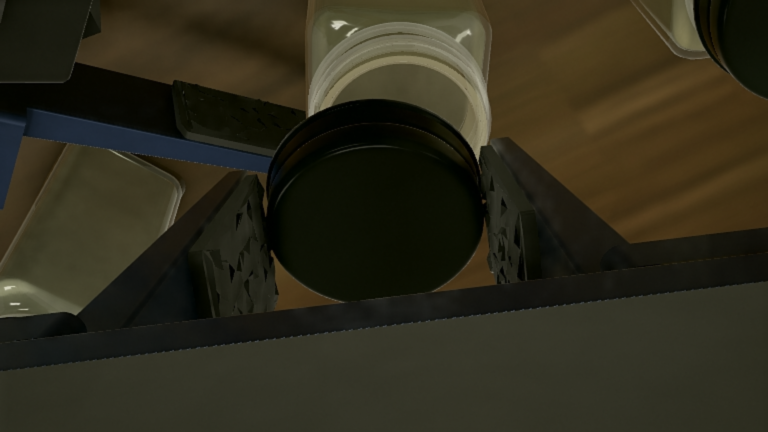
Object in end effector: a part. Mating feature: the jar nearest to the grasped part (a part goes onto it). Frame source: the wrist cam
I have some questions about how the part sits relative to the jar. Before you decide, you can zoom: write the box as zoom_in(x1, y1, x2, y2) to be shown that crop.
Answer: zoom_in(110, 0, 530, 420)
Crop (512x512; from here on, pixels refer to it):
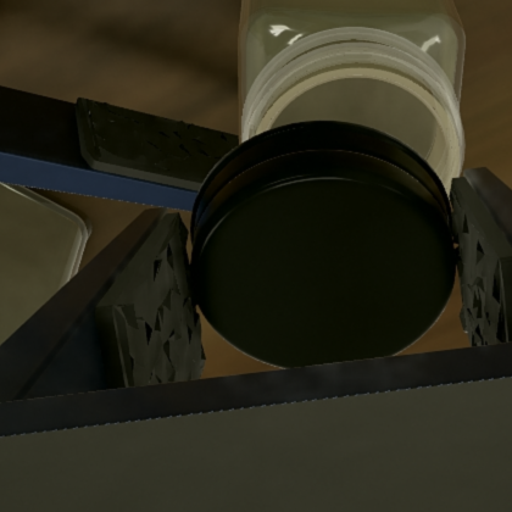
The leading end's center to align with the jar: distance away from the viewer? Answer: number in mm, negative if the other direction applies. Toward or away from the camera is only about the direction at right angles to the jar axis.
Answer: -4.4
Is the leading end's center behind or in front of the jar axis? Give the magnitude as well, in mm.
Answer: behind, 4.4 mm
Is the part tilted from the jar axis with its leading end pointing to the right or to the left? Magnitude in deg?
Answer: right, 1°
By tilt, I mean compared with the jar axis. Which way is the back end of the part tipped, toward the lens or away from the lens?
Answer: Away from the lens
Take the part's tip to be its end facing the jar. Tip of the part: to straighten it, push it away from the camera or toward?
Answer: Away
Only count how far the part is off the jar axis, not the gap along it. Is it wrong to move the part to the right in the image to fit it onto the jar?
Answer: No
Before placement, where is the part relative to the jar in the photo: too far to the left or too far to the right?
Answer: It's too far to the left.
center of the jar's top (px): [355, 166]
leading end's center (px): [321, 230]
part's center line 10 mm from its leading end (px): [323, 270]
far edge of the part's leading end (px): [331, 326]
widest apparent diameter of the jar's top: 215 px
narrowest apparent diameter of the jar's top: 189 px
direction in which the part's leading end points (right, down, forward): [-0.03, -0.63, 0.78]
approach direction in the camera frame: [-0.04, -0.55, 0.84]
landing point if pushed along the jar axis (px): [319, 192]
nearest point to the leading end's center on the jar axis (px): [359, 203]
